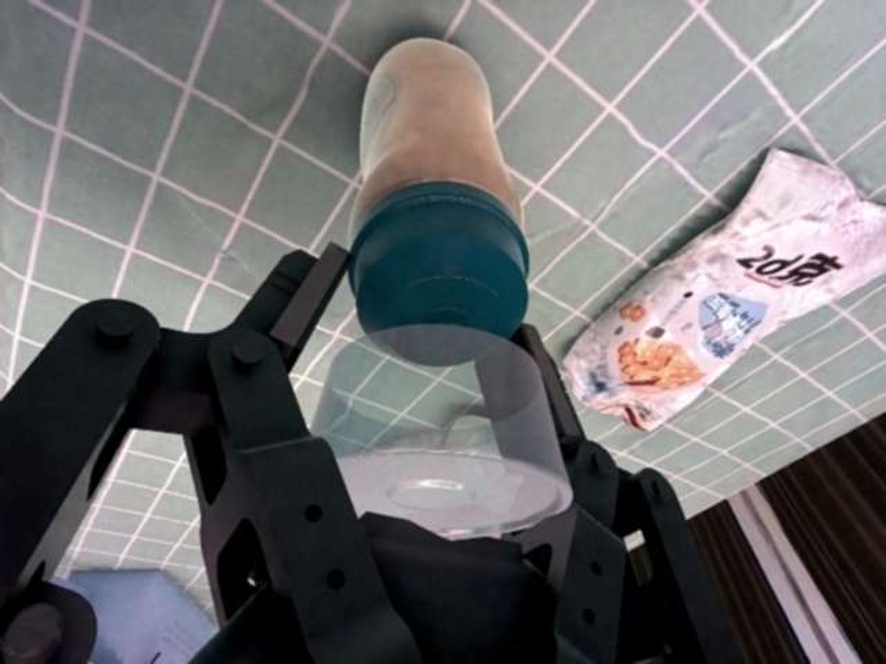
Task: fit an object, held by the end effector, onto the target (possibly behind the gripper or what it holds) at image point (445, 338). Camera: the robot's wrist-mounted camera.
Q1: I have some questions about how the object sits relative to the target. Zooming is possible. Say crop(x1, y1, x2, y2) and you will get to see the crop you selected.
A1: crop(260, 240, 580, 560)
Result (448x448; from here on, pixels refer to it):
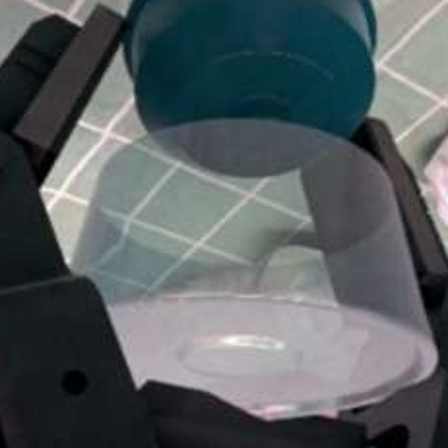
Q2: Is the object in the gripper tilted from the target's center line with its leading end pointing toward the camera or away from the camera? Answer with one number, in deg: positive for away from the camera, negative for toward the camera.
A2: -11
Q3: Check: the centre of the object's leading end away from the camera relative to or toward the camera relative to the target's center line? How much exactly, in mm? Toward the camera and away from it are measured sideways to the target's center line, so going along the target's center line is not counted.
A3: Away, 5 mm
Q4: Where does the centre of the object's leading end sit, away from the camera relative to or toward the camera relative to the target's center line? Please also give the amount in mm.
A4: Away, 5 mm
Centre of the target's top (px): (260, 137)
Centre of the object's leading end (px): (244, 204)
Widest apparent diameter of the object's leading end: 300 px
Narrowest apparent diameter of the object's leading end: 148 px
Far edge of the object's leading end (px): (254, 266)
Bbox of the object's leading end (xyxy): [95, 118, 395, 266]
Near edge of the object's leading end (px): (231, 117)
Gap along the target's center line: 10 mm
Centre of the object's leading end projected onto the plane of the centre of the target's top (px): (241, 161)
